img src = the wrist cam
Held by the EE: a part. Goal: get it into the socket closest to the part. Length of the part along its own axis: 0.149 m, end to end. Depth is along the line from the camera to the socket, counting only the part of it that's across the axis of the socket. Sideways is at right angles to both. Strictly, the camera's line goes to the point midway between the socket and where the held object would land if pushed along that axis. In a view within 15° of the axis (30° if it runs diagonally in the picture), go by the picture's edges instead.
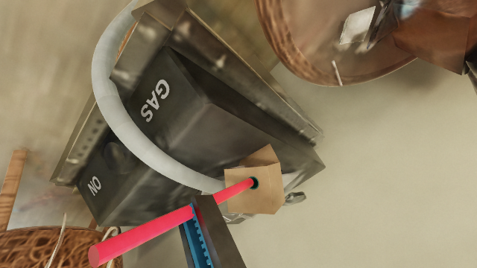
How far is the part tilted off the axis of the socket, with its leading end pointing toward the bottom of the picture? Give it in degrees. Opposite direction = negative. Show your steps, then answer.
Leading end at (249, 182)
50 mm back along its center line: (227, 193)
If it were straight, that would be at (226, 192)
The difference has a component of 1.0 px toward the bottom of the picture
At about 1.18 px/mm, that's 1.0 / 1.18 = 0.8 mm
Its tail end leans asin(0.8 / 50) = 1° that way, so its leading end points toward the top of the picture
Answer: -1
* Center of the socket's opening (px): (252, 182)
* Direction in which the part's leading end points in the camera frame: [0.45, 0.06, 0.89]
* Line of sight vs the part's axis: 26 deg

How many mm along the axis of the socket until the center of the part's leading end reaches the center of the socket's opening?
Hard to tell at this size: about 0 to 22 mm. A closer look would help.
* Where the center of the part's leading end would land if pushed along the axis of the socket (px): (250, 182)
